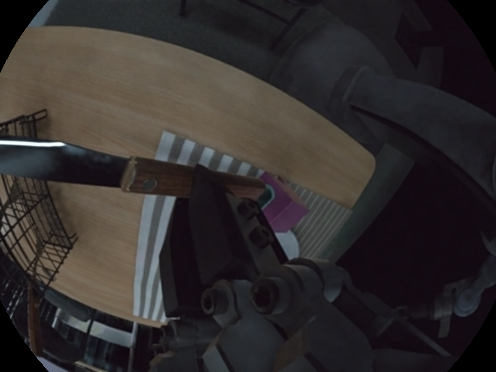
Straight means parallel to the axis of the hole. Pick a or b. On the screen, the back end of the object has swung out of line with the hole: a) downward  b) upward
a
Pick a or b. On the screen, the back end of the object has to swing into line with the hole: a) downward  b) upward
b
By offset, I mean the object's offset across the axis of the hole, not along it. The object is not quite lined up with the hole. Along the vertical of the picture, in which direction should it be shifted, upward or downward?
Downward
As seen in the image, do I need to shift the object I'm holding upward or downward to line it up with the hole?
downward
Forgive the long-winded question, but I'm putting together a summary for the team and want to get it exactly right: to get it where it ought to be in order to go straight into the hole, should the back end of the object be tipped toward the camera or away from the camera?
Away
